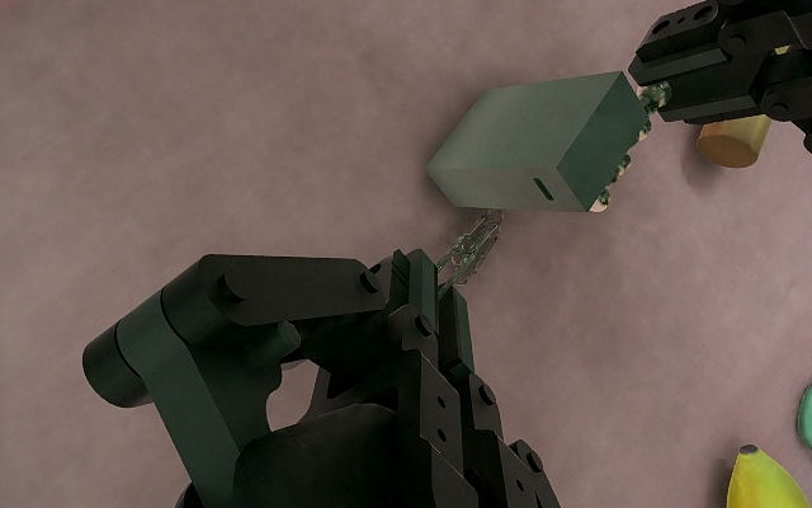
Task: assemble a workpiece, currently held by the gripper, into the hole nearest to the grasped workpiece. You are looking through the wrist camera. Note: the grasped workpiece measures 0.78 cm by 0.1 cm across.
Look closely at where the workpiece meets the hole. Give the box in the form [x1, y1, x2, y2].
[420, 90, 640, 310]
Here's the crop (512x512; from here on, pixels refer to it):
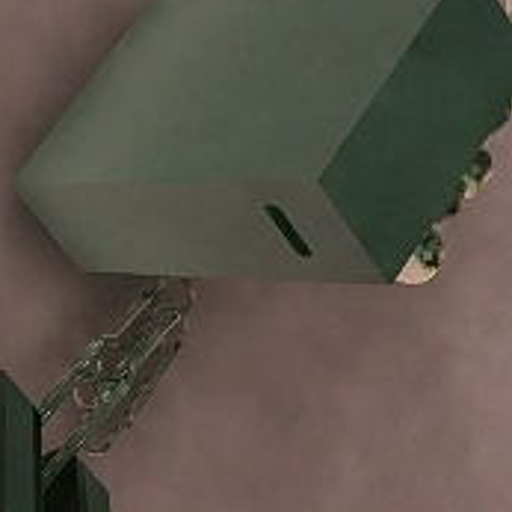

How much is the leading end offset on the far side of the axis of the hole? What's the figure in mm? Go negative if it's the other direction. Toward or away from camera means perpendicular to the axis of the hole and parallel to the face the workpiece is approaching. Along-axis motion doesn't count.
-3.8

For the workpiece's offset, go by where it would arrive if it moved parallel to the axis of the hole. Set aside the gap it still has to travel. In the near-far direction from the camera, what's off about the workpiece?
It's too near the camera.

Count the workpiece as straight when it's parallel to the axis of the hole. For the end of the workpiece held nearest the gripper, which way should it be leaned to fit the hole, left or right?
right

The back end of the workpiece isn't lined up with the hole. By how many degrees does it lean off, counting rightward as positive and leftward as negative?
-4°

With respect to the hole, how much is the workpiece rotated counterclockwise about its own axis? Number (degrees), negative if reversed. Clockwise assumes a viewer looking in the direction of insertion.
4

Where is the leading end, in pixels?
[127, 345]

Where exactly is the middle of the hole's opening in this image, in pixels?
[288, 231]

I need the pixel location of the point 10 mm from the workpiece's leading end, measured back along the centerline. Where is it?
[78, 404]

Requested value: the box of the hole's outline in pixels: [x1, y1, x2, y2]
[265, 205, 311, 256]

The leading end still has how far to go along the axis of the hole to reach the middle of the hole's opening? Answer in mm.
26.9 mm

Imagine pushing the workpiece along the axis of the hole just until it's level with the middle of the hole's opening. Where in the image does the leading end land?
[242, 182]

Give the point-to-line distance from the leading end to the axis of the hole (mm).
9.1
